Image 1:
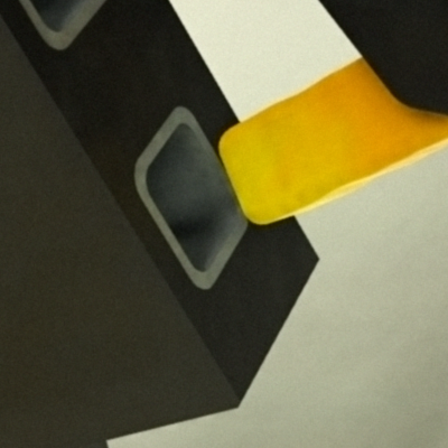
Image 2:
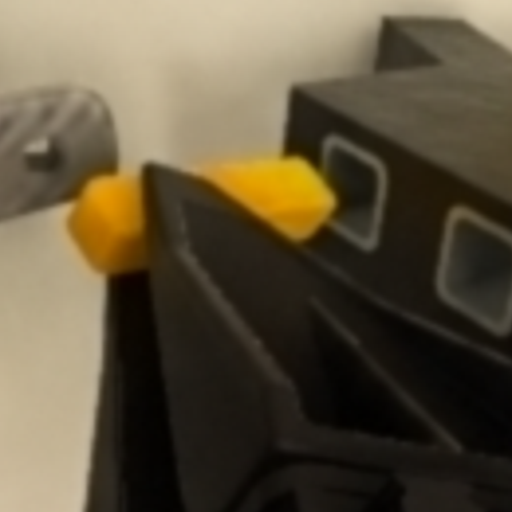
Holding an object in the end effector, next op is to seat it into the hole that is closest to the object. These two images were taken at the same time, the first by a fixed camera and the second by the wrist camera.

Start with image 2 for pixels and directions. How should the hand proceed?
Tilt the object's back end 13.1 deg away from the camera, pivoting on its leading end. Roll it 25.1 deg counterclockwise, as seen from its back end. Then push it straight in.
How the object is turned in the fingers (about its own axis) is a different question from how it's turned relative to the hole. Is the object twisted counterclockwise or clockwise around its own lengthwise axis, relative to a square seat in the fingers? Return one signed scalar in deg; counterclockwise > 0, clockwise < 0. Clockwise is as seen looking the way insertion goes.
-5.5
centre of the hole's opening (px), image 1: (192, 197)
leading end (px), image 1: (252, 178)
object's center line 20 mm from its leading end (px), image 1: (367, 119)
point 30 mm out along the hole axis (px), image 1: (397, 129)
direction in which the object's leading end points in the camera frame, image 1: [-0.62, 0.28, 0.73]
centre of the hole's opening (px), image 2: (350, 192)
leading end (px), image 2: (311, 197)
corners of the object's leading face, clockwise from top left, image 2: (308, 157), (344, 200), (314, 238), (280, 195)
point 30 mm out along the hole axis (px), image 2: (218, 218)
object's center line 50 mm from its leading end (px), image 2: (103, 228)
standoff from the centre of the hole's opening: 9.4 mm
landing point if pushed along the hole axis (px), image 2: (350, 189)
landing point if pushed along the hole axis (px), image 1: (190, 198)
